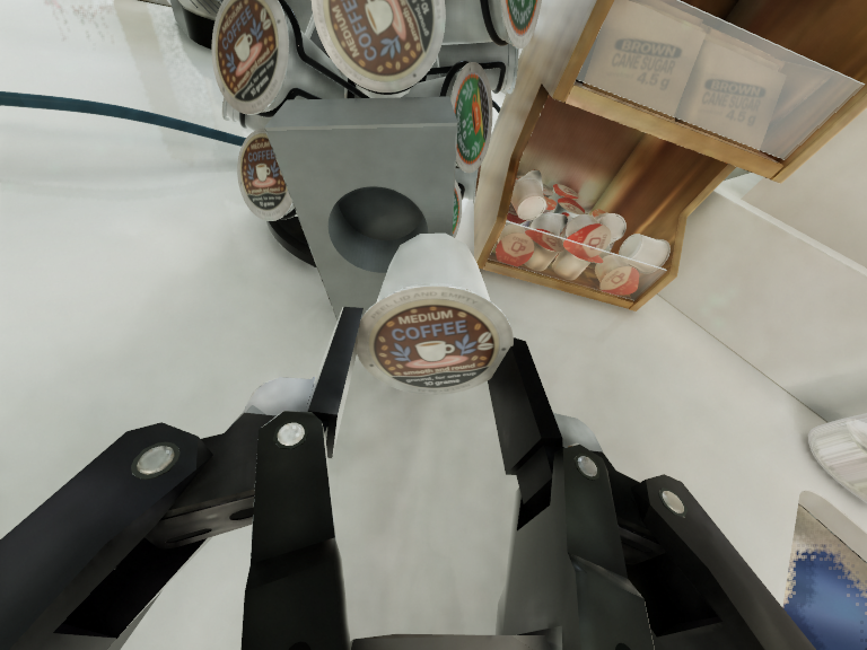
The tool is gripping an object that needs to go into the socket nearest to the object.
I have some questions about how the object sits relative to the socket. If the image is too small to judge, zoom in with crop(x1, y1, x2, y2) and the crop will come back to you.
crop(310, 60, 640, 390)
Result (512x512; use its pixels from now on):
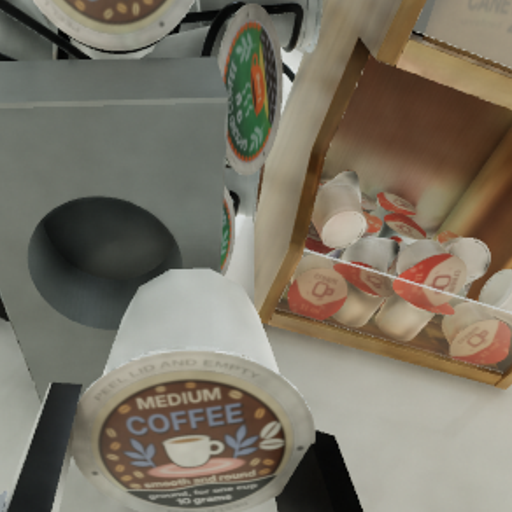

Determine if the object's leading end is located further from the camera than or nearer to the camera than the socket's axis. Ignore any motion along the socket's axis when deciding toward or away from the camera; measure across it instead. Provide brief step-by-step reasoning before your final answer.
Leading end at (191,328), socket at (106,271)
Gap along the axis ≈ 19.1 mm
Pushed straight in, it lands at (187,286)
Its miss has a component of 13.6 px further from the camera
Scale that way ≈ 2.87 px/mm
Offset = 13.6 / 2.87 = 4.7 mm
Final answer: further

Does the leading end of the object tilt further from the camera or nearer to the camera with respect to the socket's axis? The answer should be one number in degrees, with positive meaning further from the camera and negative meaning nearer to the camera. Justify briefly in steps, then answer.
Leading end at (191,328)
30 mm back along its center line: (191,400)
If it were straight, that would be at (198,410)
The difference has a component of 10.1 px nearer to the camera
At about 2.79 px/mm, that's 10.1 / 2.79 = 3.6 mm
Its rear end leans asin(3.6 / 30) = 7° that way, so its leading end points further from the camera
Final answer: 7

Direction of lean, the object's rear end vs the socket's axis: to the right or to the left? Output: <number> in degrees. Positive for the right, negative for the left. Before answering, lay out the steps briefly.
Leading end at (191,328)
30 mm back along its center line: (191,400)
If it were straight, that would be at (198,410)
The difference has a component of 8.1 px to the left
At about 4.26 px/mm, that's 8.1 / 4.26 = 1.9 mm
Its rear end leans asin(1.9 / 30) = 4° that way, so its leading end points to the right
Final answer: -4
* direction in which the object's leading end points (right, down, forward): [0.00, -0.68, 0.73]
